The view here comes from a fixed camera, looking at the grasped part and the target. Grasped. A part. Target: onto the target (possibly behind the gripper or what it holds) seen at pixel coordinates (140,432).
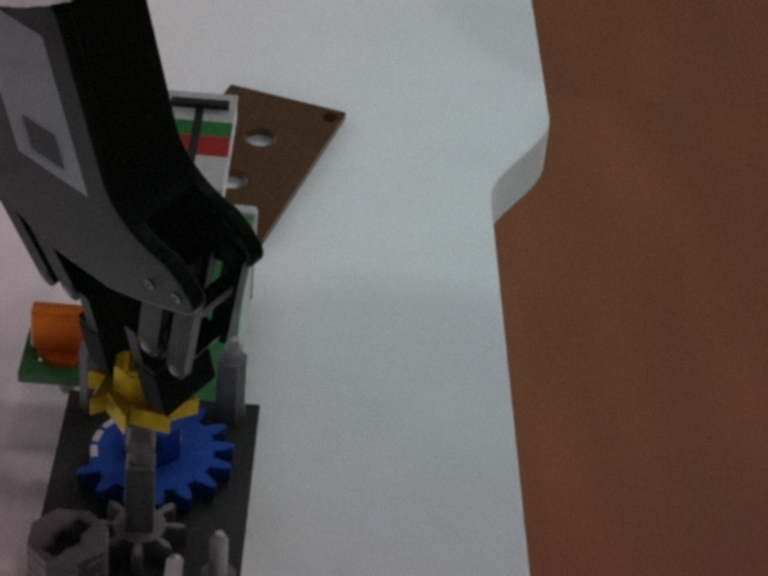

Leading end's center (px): (142, 400)
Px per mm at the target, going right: 3.6
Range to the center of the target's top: 57.6 cm
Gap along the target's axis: 11.4 mm
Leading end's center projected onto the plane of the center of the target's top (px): (142, 432)
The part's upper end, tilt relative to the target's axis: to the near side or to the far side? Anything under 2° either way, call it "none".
Far side
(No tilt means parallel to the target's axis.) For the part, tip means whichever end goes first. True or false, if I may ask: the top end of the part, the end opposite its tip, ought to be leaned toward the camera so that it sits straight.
True
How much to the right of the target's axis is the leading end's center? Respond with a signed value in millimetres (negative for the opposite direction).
0.4
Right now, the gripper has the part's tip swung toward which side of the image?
Left
